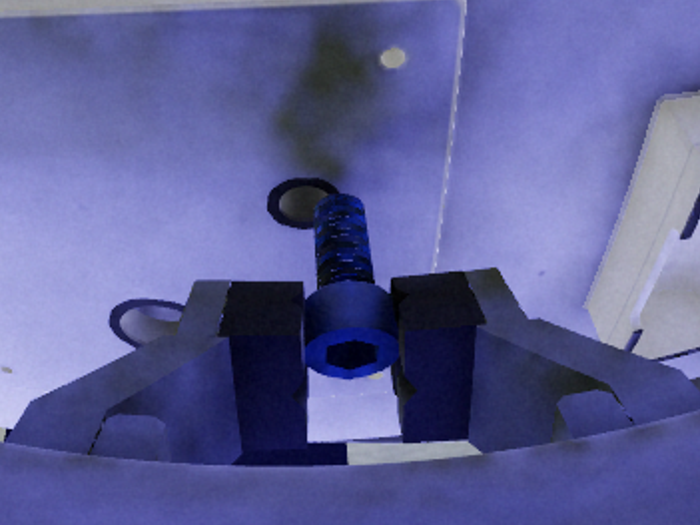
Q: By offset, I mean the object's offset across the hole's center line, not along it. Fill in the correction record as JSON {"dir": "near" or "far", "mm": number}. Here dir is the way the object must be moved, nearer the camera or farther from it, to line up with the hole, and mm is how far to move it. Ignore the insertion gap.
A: {"dir": "far", "mm": 3.4}

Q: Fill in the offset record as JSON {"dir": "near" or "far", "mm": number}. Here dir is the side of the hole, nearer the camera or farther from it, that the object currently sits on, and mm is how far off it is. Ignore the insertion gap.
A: {"dir": "near", "mm": 3.4}

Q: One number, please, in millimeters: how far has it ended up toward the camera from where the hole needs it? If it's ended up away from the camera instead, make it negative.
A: +3.4 mm

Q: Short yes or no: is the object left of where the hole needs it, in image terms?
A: No

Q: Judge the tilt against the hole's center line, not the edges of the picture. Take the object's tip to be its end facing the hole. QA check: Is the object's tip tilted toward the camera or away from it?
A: The tip is tilted 2° away from the camera.

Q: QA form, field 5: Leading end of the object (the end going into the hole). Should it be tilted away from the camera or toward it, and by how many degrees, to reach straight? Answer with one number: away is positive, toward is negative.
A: -2°

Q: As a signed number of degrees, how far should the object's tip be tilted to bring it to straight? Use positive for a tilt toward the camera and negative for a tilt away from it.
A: +2°
